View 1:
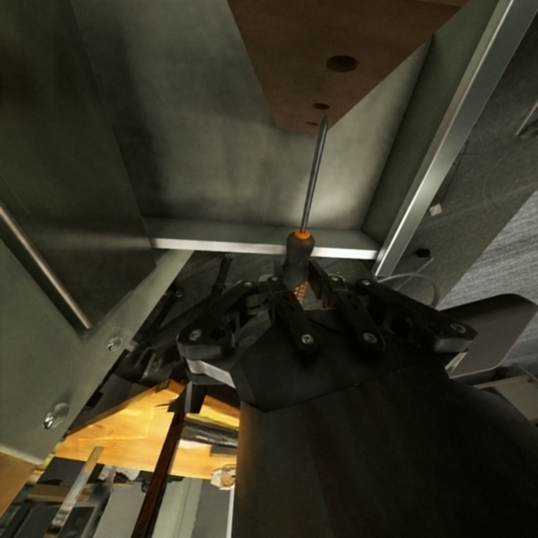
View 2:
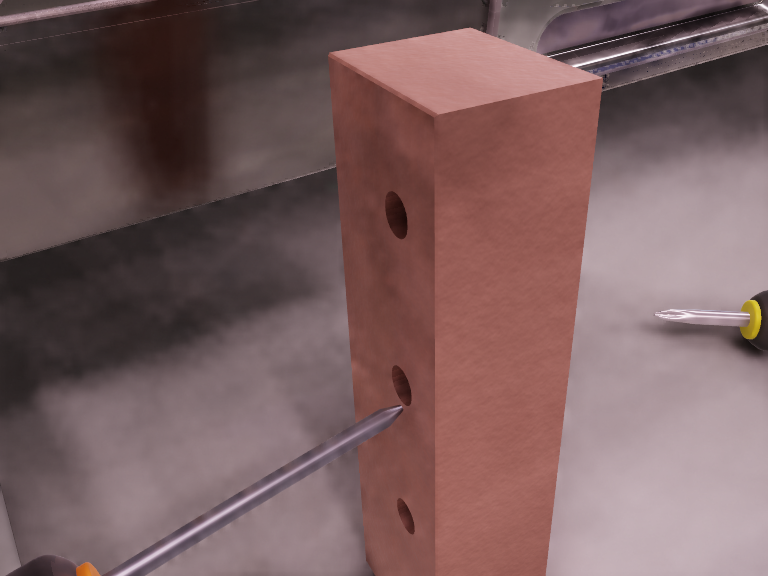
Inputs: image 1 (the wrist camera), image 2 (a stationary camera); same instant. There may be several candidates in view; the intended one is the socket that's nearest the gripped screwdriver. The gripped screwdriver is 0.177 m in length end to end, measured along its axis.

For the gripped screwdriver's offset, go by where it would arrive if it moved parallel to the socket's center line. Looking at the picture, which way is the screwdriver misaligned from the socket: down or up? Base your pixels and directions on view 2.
Down
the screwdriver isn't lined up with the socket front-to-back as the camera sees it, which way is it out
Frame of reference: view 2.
forward, toward the camera
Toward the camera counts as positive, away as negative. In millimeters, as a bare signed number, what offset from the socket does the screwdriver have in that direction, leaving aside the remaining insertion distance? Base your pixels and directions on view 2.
1.3
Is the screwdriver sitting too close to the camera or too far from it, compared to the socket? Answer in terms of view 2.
Too close
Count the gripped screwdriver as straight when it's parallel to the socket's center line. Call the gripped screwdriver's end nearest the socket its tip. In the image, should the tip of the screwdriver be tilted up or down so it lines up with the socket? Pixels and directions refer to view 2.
down
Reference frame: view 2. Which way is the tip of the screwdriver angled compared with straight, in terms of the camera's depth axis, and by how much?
Toward the camera, 5°
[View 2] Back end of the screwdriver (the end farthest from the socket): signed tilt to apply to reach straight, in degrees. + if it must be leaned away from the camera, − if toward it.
-5°
